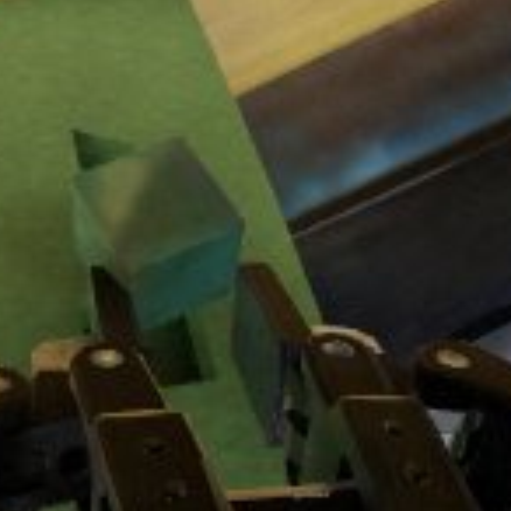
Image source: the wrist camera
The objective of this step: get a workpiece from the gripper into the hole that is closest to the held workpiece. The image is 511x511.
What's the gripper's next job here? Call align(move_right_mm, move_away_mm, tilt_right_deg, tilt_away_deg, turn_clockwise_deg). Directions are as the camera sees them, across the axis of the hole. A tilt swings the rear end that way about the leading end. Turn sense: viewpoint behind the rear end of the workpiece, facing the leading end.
align(0.0, -5.9, 1, 3, 16)

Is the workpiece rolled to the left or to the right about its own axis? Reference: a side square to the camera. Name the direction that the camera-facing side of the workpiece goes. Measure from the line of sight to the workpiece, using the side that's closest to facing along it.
Right

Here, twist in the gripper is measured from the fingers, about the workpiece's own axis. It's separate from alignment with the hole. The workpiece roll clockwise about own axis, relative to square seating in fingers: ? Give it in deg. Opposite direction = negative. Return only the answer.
-22

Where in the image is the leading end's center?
[152, 272]

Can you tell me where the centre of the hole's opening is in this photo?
[145, 335]

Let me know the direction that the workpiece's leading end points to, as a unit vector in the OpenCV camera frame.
[0.06, 0.56, 0.83]

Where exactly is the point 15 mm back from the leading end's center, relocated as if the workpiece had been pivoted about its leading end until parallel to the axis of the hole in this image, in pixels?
[157, 227]

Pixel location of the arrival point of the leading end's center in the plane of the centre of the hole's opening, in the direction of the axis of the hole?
[148, 314]

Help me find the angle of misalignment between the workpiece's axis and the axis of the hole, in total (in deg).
3
